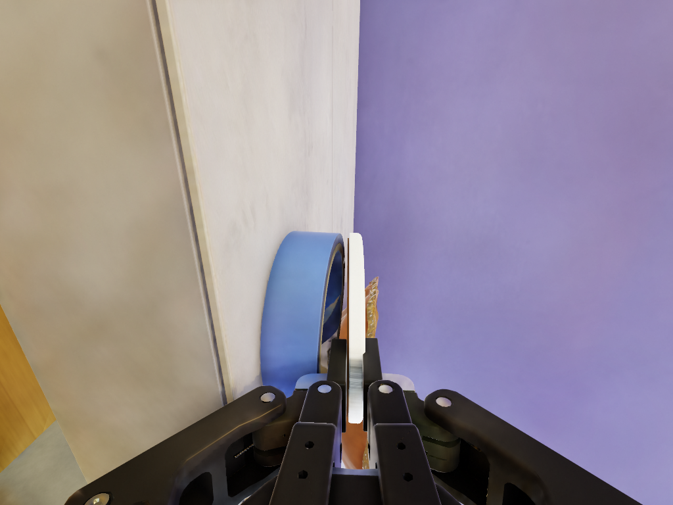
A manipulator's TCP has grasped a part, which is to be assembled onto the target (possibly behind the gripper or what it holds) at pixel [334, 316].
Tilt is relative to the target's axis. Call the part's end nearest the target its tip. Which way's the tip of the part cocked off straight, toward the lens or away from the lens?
Toward

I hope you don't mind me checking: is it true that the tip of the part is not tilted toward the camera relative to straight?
No

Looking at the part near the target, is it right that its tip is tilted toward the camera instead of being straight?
Yes

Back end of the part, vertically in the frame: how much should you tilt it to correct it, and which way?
5°, down

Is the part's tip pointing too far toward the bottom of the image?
Yes

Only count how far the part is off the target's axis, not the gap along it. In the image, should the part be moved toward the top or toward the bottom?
Top
